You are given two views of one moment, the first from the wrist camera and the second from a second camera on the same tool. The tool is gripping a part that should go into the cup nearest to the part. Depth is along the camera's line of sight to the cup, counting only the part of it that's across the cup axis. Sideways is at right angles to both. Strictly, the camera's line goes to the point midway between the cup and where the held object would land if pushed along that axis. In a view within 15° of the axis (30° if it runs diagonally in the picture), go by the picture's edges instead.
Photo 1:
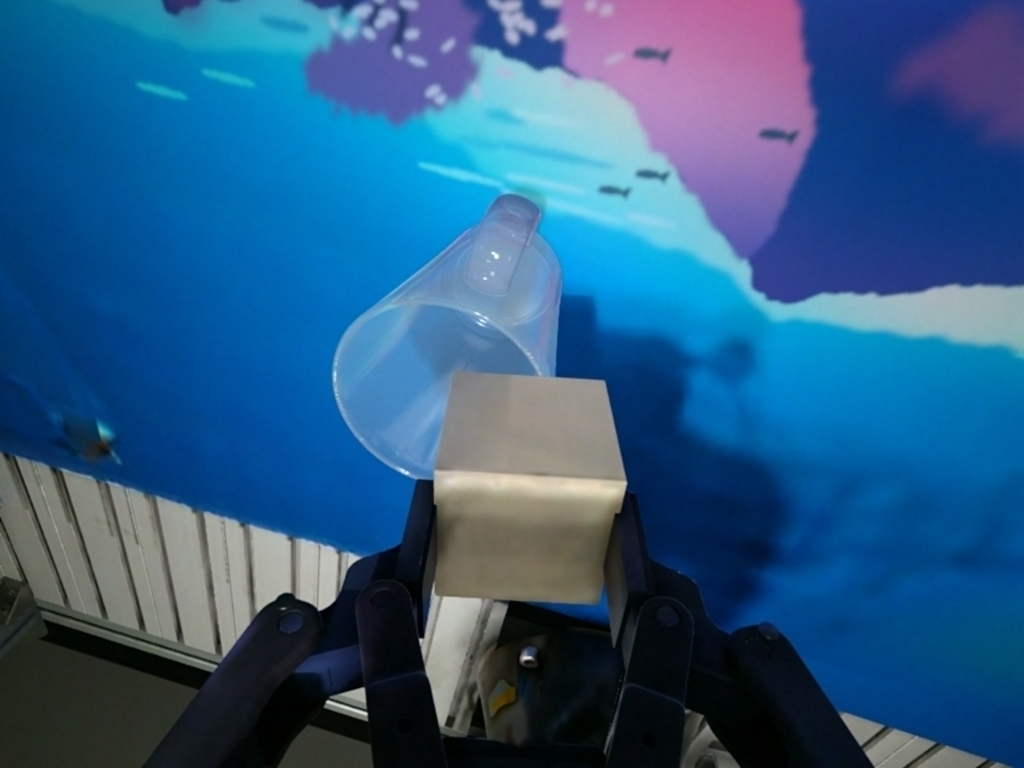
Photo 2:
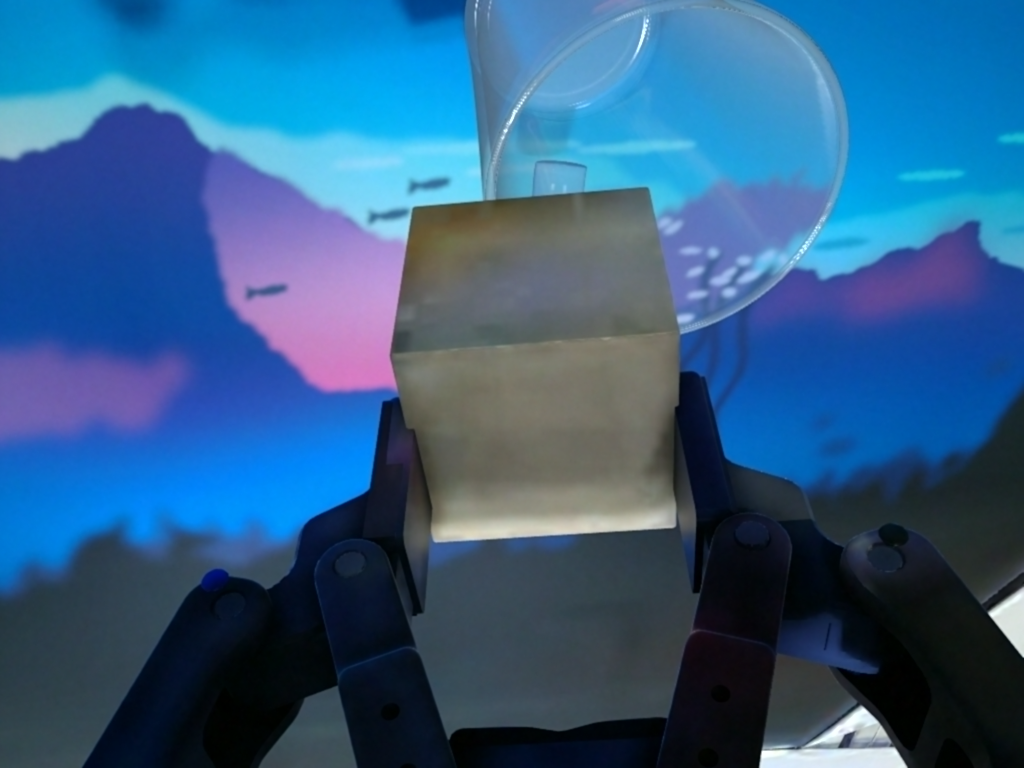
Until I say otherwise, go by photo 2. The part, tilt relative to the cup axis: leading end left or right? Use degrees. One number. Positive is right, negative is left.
10
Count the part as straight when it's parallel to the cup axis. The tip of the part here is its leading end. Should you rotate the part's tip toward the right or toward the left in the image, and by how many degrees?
Toward the left, 10°
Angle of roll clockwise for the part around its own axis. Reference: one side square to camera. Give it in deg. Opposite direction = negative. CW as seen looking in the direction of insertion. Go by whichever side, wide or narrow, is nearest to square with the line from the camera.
-3
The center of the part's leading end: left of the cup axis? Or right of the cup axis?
Left
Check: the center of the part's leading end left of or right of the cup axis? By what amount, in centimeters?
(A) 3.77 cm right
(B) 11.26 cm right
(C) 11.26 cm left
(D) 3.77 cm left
D
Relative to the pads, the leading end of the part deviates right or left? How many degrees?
Right, 1 deg
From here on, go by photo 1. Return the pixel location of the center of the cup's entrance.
[439, 403]
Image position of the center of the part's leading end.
[523, 435]
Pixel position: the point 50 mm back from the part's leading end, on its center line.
[523, 545]
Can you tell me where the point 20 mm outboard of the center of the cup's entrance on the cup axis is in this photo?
[423, 434]
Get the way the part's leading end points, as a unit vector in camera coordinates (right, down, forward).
[0.02, -0.55, 0.84]
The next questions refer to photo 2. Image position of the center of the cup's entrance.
[670, 190]
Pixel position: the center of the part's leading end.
[539, 293]
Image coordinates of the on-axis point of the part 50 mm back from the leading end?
[543, 447]
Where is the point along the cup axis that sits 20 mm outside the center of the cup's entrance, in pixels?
[696, 231]
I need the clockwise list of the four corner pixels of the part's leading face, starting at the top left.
[411, 205], [649, 184], [649, 369], [445, 384]
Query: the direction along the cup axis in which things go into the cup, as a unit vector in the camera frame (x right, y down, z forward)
[-0.17, -0.62, 0.76]
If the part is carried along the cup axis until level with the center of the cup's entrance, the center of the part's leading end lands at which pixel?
[522, 246]
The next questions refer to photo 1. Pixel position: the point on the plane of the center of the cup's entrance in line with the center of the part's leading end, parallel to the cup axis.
[533, 401]
